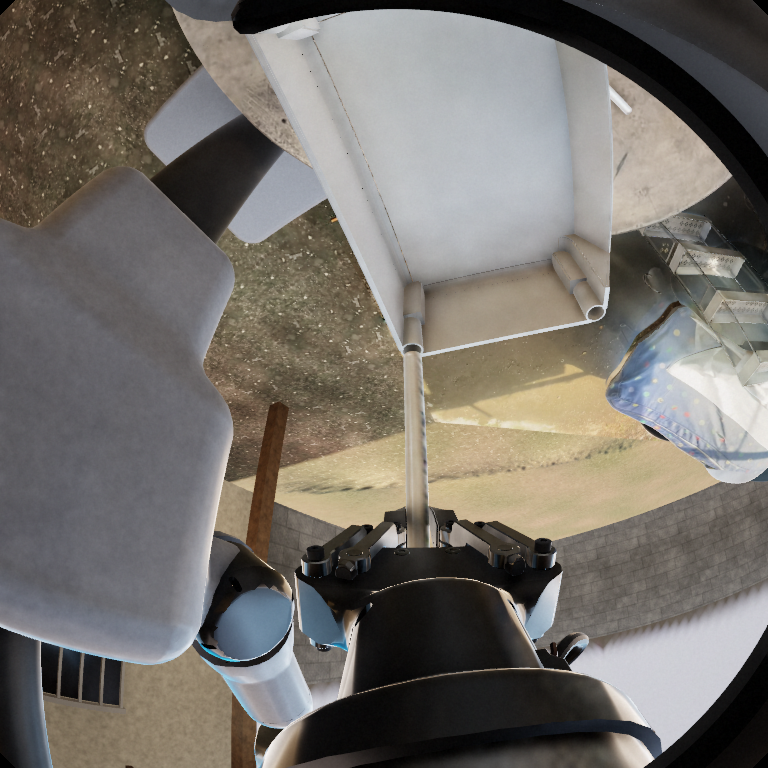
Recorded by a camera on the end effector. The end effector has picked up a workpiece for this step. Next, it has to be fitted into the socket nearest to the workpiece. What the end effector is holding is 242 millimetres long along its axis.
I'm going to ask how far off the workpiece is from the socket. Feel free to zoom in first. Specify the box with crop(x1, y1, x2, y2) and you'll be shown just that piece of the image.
crop(360, 290, 480, 410)
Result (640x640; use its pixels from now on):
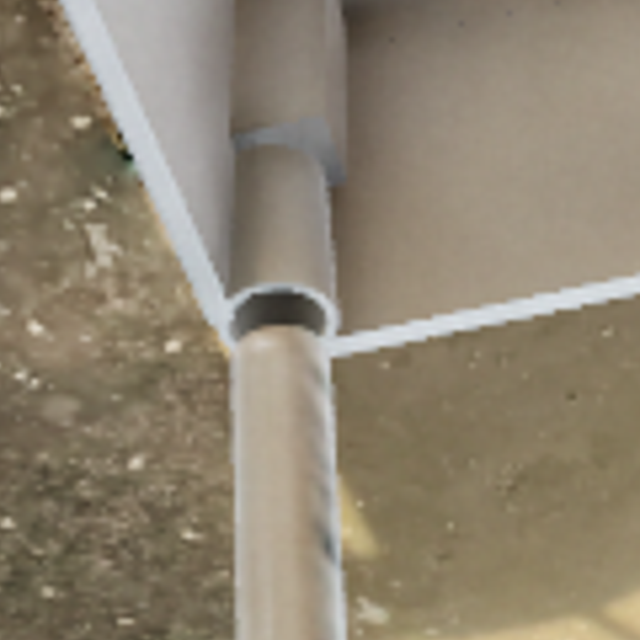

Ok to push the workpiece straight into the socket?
No. Swing the workpiece's rear end 3.7 degrees toward the camera, pivoting on its leading end. Shift the workpiece 3.8 mm away from the camera. Then slide it straight in.
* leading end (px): (280,355)
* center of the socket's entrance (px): (277,324)
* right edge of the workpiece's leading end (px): (329,352)
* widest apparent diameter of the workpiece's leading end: 98 px
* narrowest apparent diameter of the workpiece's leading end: 60 px
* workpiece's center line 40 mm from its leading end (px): (289,591)
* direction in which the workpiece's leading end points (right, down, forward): [0.01, -0.83, 0.55]
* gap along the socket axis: 9.5 mm
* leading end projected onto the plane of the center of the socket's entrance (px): (277,307)
